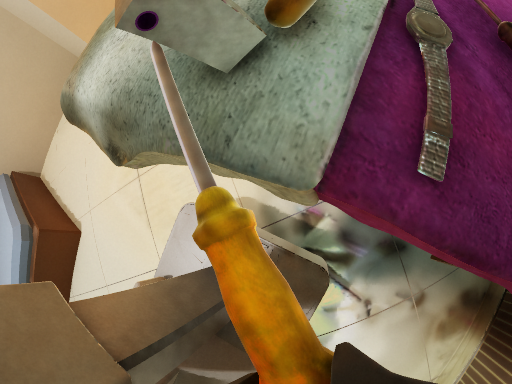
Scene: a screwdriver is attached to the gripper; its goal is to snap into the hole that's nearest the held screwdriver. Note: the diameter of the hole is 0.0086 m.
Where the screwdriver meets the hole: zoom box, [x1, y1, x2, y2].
[110, 0, 210, 100]
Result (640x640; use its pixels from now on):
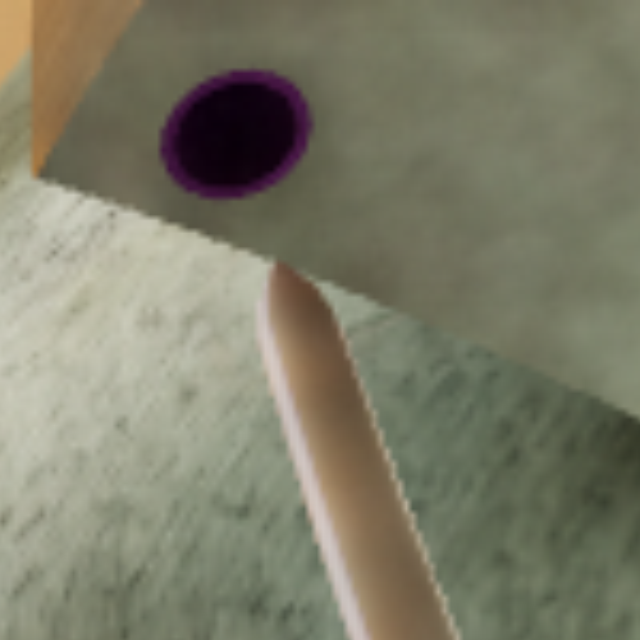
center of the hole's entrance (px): (236, 135)
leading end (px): (278, 267)
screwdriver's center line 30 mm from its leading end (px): (369, 549)
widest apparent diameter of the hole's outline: 129 px
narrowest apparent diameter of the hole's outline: 102 px
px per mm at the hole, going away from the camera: 11.9
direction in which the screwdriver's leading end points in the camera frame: [-0.42, -0.87, 0.23]
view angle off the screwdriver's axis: 32°
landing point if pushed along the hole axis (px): (255, 190)
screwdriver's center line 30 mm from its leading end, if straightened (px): (363, 542)
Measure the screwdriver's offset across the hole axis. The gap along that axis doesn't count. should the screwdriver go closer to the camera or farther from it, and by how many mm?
closer to the camera, 5.0 mm
